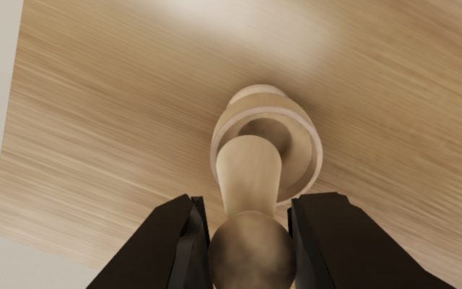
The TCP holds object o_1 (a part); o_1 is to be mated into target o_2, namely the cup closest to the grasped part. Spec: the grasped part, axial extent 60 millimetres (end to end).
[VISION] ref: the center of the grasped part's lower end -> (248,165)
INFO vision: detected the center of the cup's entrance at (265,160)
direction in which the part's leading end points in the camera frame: [0.04, -0.36, 0.93]
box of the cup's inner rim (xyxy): [216, 112, 317, 203]
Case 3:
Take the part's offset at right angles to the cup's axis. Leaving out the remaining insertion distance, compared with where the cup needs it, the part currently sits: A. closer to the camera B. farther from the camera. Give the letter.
A
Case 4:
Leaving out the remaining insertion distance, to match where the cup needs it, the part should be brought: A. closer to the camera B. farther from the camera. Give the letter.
B
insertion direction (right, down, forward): [0.04, -0.39, 0.92]
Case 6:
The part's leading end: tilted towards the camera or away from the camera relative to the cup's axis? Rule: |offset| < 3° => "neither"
neither
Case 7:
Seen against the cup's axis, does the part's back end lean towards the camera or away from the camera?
towards
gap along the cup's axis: 11 mm
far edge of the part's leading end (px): (251,193)
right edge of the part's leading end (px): (281,162)
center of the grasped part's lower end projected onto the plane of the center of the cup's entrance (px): (248,153)
